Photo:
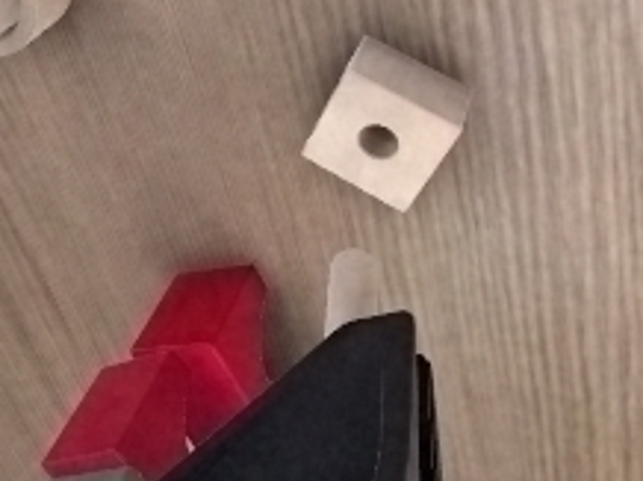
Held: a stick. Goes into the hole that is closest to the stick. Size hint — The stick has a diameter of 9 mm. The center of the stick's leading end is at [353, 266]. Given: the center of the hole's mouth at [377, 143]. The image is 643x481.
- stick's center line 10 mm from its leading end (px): [352, 304]
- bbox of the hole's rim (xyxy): [357, 125, 397, 159]
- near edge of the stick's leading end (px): [359, 248]
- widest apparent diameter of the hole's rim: 42 px
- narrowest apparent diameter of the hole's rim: 32 px
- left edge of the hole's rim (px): [358, 135]
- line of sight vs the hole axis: 40°
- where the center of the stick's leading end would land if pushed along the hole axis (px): [391, 160]

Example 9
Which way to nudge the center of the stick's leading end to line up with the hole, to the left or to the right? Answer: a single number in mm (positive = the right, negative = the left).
-4.3

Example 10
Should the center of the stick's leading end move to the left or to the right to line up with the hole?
left

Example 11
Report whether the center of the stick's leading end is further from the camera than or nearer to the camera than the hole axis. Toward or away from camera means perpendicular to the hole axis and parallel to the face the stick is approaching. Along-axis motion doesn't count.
further

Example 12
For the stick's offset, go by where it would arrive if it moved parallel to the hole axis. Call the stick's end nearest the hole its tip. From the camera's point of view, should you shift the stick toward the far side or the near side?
The near side

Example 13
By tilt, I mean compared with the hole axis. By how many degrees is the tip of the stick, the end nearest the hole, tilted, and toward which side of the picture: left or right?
12° to the left

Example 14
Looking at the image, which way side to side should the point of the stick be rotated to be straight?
Right
